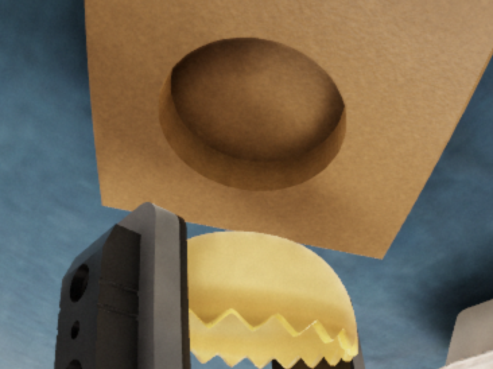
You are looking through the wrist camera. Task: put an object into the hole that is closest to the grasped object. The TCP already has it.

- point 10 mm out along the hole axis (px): (245, 147)
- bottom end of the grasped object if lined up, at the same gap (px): (227, 231)
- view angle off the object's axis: 69°
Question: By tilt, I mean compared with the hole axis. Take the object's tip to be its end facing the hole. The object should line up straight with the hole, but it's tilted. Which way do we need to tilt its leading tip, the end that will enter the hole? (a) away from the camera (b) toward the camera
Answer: a
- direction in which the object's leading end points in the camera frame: [0.07, -0.91, 0.40]
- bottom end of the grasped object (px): (247, 253)
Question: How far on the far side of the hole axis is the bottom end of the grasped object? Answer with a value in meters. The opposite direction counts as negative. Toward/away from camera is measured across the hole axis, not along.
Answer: +0.0060
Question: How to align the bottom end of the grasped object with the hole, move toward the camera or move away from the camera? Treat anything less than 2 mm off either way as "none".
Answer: toward
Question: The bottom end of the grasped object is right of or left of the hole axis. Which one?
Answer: right
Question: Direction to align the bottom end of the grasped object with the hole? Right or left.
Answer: left
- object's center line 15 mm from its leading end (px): (242, 321)
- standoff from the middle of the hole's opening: 0.0371 m
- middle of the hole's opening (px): (250, 122)
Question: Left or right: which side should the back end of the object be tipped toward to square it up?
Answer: Left
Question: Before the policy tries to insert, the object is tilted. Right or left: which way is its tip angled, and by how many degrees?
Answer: Left, 5 degrees
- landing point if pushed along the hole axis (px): (266, 143)
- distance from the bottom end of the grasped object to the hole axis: 0.0078 m
